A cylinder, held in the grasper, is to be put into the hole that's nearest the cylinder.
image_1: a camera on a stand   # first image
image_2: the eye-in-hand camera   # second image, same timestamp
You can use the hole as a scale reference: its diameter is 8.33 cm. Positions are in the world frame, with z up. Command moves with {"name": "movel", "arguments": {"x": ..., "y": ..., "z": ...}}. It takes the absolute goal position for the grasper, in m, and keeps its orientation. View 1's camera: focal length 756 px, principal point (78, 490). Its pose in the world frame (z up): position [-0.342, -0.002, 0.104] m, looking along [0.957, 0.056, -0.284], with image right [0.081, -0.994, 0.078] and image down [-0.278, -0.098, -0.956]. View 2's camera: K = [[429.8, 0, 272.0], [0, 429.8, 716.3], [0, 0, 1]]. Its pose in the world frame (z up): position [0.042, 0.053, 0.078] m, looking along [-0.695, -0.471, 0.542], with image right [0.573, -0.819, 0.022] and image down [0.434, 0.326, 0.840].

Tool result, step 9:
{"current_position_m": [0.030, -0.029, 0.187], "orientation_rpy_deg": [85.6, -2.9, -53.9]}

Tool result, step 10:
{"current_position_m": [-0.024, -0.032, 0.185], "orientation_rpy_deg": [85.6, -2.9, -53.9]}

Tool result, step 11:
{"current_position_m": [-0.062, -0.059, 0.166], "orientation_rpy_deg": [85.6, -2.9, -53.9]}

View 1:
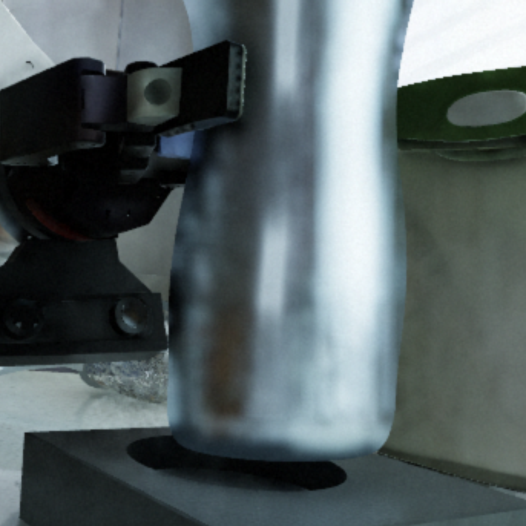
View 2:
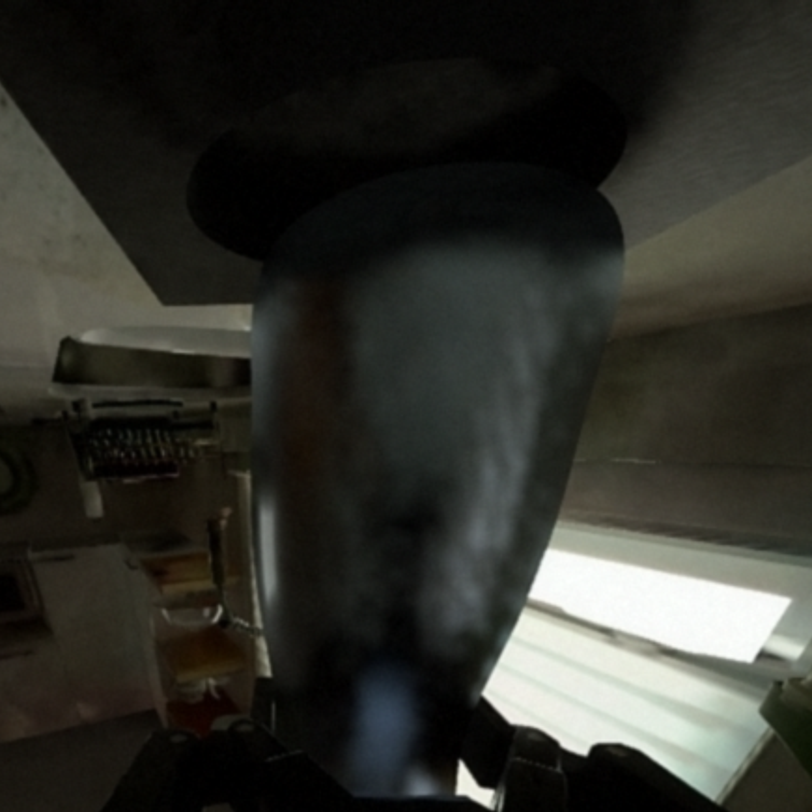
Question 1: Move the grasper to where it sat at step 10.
{"name": "movel", "arguments": {"x": -0.024, "y": -0.032, "z": 0.185}}

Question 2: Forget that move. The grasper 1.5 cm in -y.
{"name": "movel", "arguments": {"x": -0.062, "y": -0.074, "z": 0.166}}

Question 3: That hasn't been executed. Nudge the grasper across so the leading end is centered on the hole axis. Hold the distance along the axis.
{"name": "movel", "arguments": {"x": -0.062, "y": -0.044, "z": 0.166}}
